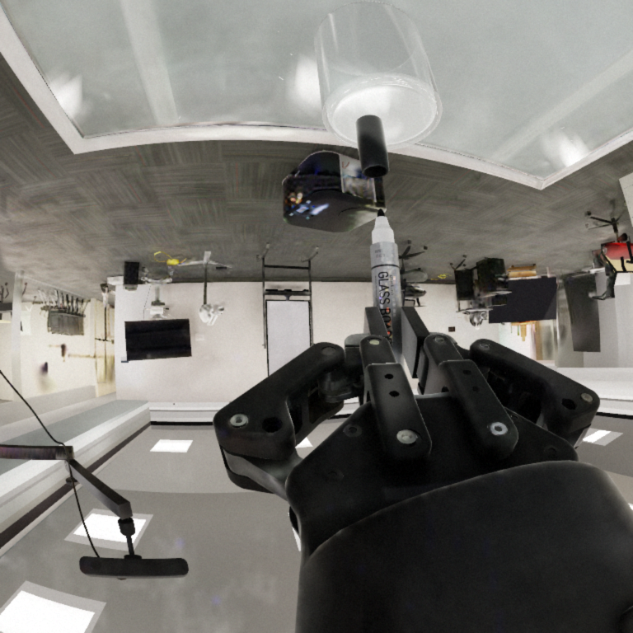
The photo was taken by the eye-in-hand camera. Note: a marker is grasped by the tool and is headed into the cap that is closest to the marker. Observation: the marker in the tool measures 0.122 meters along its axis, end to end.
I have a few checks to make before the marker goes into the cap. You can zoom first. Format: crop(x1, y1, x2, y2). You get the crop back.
crop(310, 150, 430, 270)
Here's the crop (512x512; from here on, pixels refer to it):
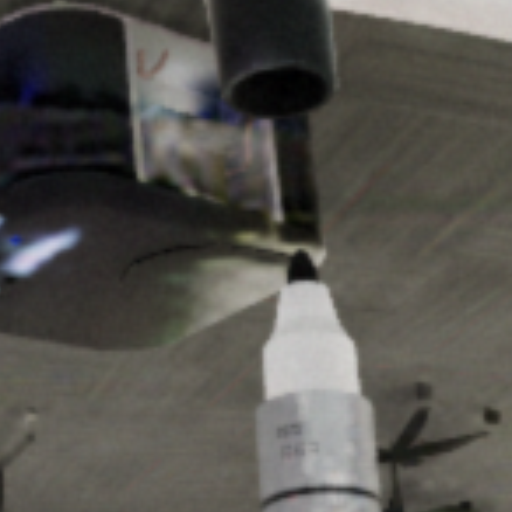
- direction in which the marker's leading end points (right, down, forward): [-0.01, -0.99, 0.15]
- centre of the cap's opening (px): (279, 92)

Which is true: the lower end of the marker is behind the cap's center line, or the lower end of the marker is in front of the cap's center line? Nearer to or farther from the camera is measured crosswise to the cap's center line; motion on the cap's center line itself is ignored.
behind
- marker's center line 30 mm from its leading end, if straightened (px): (320, 456)
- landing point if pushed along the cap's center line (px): (285, 125)
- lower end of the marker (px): (300, 250)

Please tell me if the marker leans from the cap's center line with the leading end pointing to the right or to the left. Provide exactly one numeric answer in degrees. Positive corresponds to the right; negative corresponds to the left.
0.7

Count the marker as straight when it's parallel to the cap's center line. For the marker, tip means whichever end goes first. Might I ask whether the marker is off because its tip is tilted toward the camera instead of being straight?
No

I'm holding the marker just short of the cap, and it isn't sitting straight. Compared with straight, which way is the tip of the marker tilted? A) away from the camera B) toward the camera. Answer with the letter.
A
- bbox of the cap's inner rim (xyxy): [230, 67, 327, 116]
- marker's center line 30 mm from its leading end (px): (317, 452)
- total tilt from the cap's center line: 3.8°
